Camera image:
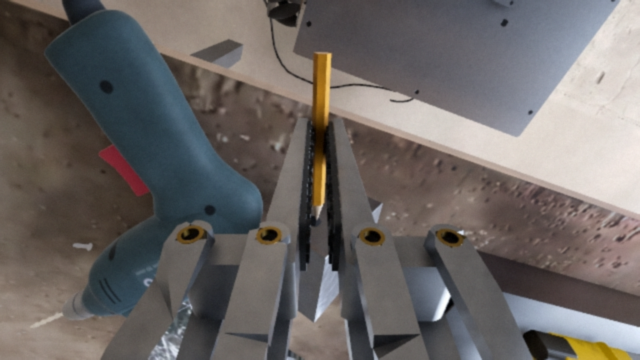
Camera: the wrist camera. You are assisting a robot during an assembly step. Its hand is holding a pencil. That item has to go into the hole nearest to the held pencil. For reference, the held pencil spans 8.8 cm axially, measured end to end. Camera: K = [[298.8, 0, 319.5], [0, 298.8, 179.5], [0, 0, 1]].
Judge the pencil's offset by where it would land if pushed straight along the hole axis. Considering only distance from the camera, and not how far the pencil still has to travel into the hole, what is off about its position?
It is too close to the camera

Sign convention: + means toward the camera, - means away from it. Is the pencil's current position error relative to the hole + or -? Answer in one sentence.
The error is +.

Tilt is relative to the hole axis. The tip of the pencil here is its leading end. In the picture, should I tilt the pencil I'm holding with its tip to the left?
Yes

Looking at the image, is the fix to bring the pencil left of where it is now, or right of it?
The fix is to bring it left.

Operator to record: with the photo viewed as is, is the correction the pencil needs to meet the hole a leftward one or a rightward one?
Leftward

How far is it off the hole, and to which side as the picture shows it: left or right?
2.6 mm to the right
